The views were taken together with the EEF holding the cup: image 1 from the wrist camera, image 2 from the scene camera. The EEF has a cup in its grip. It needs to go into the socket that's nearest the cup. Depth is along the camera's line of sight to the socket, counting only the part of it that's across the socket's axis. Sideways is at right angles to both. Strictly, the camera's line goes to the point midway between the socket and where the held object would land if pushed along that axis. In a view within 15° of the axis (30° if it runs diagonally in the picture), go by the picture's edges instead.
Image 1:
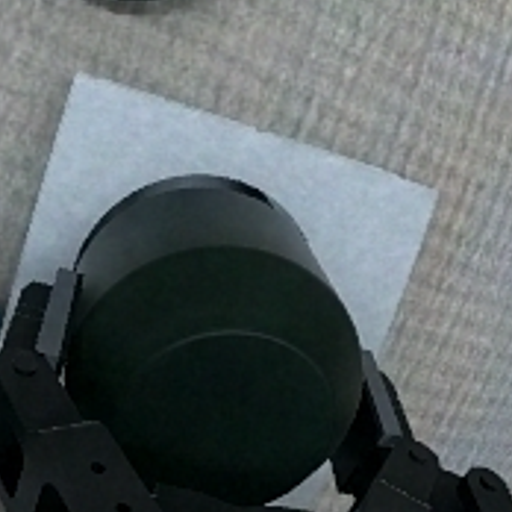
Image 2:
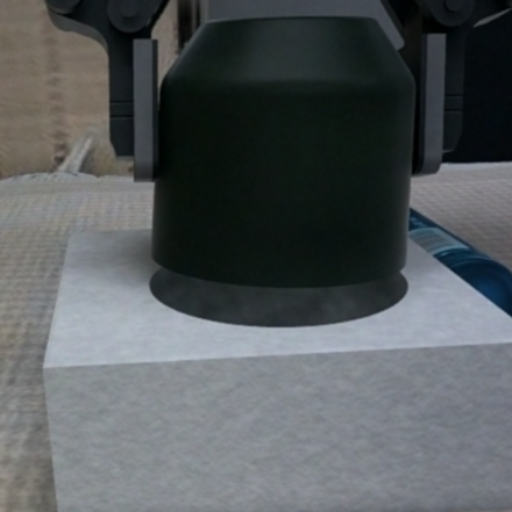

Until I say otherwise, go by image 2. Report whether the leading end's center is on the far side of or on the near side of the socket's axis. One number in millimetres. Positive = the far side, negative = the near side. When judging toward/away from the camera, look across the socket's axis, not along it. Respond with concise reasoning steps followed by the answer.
Image 2: leading end at (274,253), socket at (274,279)
Image 1: leading end at (198,311), socket at (196,298)
Let g be the gap along the axis, d the offset away from image 2's camera, and s the offset to the right in image 2
s ≈ -0.1 mm
In image 2 it looks 8.1 mm out along the axis: 0.95 g + 0.32 d = 8.1
In image 1 it looks -1.1 mm across the axis (right is positive): -0.78 d - 0.63 s = -1.1
Solving: g = 8.0 mm, d = 1.5 mm
So: 1.5
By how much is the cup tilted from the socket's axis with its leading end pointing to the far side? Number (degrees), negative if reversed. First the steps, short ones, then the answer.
If it were straight, the cup would be seen about 73° from end-on
It's seen about 76° from end-on
Its tail end leans 76 - 73 = 3° to the far side, so its leading end points to the near side
So: -3
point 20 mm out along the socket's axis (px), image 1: (206,321)
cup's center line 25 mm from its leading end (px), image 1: (206,347)
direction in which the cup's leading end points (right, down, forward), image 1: [-0.09, -0.15, 0.98]
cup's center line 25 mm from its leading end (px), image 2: (279,170)
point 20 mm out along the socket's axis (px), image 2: (276,216)
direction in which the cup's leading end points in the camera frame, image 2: [0.01, 0.94, 0.34]
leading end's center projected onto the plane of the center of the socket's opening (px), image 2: (274,278)
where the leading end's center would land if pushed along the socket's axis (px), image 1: (194,302)
